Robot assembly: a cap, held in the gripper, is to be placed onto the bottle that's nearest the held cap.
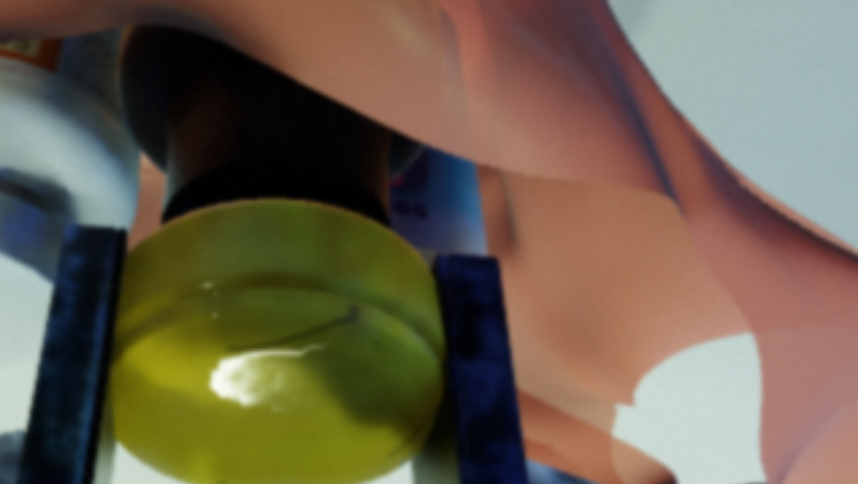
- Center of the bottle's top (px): (275, 235)
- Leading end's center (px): (273, 313)
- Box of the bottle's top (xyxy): [161, 159, 390, 300]
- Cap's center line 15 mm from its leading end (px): (272, 418)
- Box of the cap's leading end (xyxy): [109, 199, 438, 404]
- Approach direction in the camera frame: [0.04, -0.79, 0.61]
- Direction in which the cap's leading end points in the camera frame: [0.02, -0.73, 0.68]
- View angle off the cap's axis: 52°
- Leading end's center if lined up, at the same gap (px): (271, 343)
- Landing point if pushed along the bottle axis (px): (276, 204)
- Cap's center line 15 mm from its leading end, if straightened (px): (270, 424)

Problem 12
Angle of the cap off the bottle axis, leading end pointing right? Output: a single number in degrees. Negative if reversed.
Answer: -1

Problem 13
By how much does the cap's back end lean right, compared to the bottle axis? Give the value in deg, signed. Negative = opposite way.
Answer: 1

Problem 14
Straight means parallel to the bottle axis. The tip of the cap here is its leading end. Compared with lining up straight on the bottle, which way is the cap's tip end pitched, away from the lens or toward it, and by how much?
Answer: Away from the lens, 5°

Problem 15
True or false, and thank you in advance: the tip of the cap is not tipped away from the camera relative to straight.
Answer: False

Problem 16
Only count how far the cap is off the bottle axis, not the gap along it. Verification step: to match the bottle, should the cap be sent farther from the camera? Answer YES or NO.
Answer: YES

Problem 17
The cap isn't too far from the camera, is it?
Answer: No, it isn't.
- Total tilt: 5°
